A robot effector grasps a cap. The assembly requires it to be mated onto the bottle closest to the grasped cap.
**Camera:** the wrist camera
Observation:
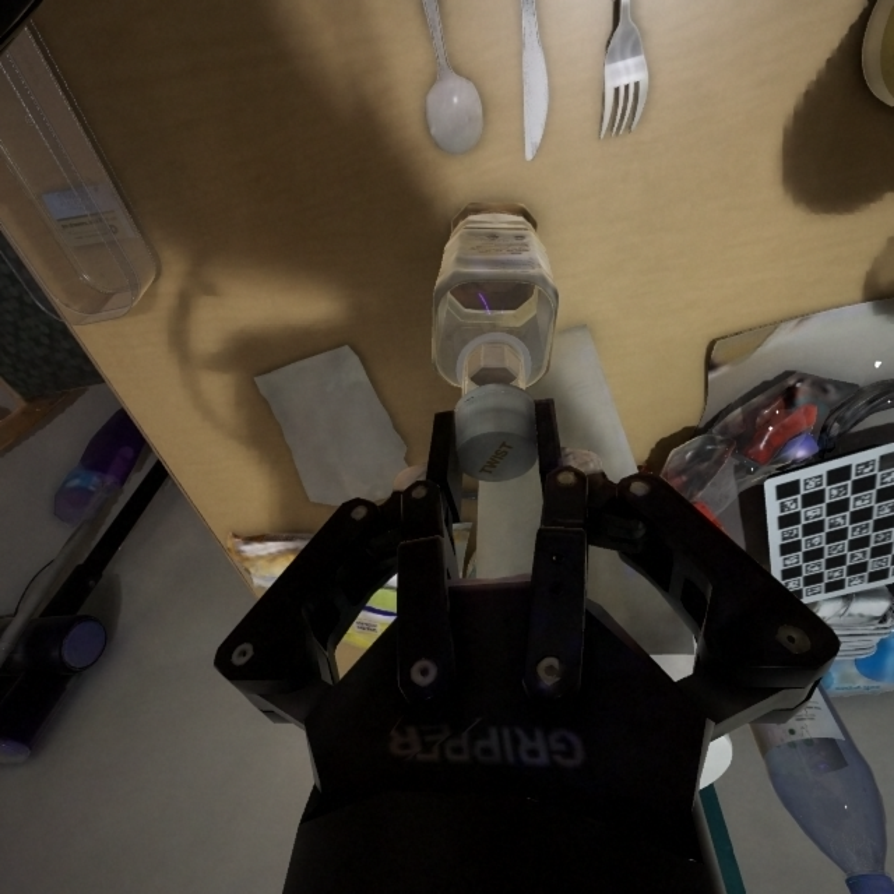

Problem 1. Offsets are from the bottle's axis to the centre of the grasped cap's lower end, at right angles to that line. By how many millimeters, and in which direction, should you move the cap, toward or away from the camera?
2.4 mm toward the camera
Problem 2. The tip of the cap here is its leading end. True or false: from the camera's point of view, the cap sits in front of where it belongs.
False
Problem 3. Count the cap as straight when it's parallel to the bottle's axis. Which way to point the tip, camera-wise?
Away from the camera.
